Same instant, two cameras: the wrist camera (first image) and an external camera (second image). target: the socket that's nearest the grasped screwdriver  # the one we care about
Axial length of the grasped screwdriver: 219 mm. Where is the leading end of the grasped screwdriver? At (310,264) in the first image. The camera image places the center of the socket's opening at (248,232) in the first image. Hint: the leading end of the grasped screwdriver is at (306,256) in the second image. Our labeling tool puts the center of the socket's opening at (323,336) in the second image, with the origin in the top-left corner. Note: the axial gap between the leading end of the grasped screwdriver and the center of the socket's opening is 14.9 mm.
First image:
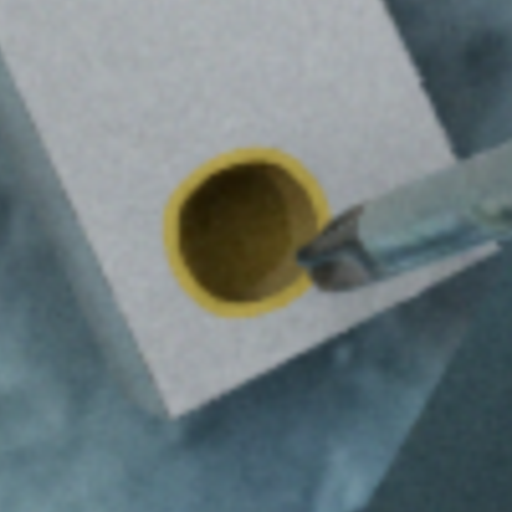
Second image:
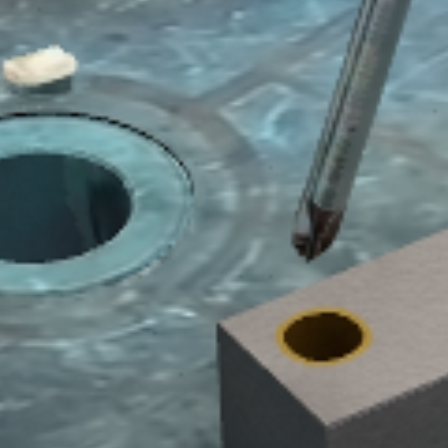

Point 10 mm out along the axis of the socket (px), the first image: (268,235)
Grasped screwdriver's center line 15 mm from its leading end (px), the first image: (407,228)
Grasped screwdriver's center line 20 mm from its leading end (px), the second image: (336,161)
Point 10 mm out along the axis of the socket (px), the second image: (321,275)
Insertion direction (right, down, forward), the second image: [0.00, 0.82, 0.58]
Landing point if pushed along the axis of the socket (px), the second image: (310,349)
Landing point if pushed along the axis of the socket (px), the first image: (279,258)
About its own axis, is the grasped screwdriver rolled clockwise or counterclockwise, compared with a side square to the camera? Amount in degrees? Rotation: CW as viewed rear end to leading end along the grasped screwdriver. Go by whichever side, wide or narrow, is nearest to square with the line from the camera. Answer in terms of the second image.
Can't tell exactly from this view: probably between 53.0° clockwise and 20.0° clockwise. A closer look or another angle would help.
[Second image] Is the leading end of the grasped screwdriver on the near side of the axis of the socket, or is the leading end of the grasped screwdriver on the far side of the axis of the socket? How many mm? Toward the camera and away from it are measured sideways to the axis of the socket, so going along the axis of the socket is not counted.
2.5 mm to the near side
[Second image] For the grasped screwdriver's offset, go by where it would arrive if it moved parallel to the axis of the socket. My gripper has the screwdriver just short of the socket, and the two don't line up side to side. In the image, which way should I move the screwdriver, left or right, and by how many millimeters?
Right, 1.8 mm
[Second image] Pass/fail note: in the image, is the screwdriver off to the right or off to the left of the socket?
Off to the left
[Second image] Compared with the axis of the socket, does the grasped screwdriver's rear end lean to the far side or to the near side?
Near side
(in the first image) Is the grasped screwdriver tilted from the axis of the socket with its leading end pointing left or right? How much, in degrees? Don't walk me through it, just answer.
16.7° left
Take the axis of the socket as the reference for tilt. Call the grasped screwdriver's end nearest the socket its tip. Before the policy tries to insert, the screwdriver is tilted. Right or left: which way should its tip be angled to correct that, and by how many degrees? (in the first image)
Right, 16.7 degrees
